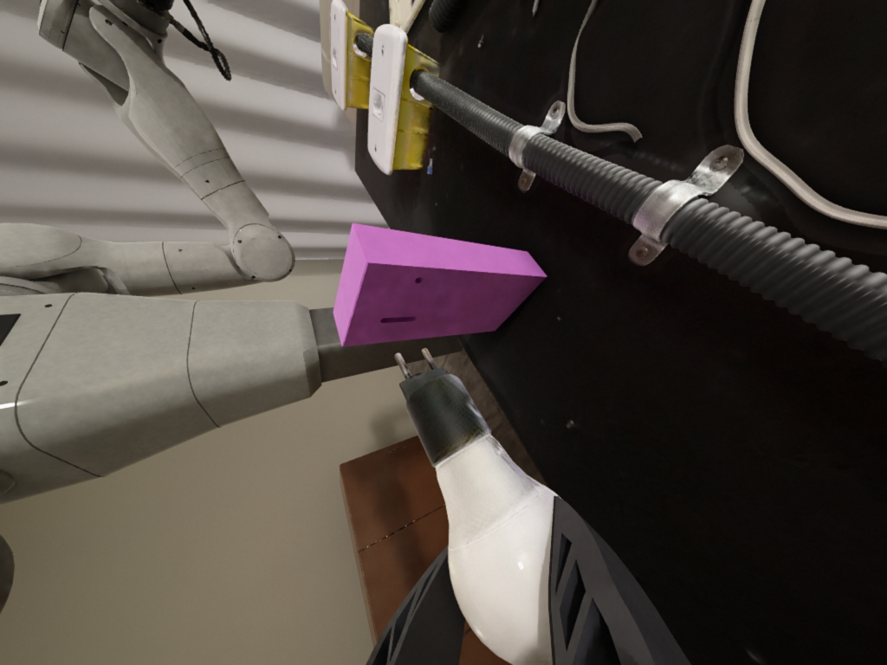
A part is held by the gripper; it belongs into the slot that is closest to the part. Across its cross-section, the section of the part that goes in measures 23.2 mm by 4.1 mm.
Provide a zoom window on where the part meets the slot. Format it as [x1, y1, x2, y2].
[320, 300, 560, 540]
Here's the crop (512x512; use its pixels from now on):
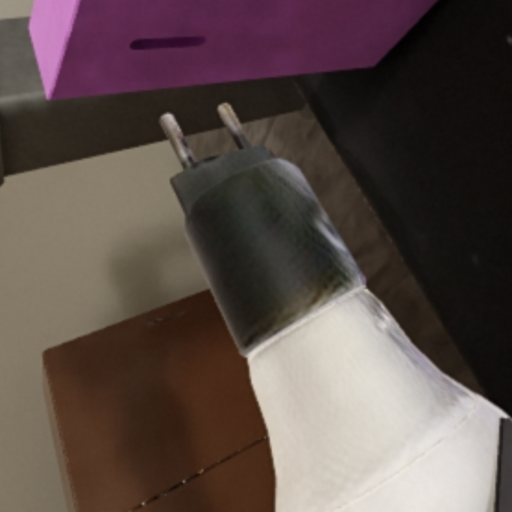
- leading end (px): (194, 110)
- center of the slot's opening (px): (169, 42)
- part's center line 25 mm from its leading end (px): (233, 185)
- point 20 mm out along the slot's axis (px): (192, 100)
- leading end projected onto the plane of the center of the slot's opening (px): (172, 55)
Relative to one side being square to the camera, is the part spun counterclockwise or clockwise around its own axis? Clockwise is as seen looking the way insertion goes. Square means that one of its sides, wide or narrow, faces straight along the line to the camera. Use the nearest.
clockwise
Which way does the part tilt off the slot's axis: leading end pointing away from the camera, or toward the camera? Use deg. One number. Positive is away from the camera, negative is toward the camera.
1
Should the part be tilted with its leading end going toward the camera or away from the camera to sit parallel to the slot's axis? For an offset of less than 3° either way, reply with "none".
none
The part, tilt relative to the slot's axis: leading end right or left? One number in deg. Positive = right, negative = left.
-5
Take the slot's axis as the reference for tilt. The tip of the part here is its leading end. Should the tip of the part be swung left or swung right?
It should be swung right.
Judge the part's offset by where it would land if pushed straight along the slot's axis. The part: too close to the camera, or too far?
Too far
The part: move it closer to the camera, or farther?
Closer
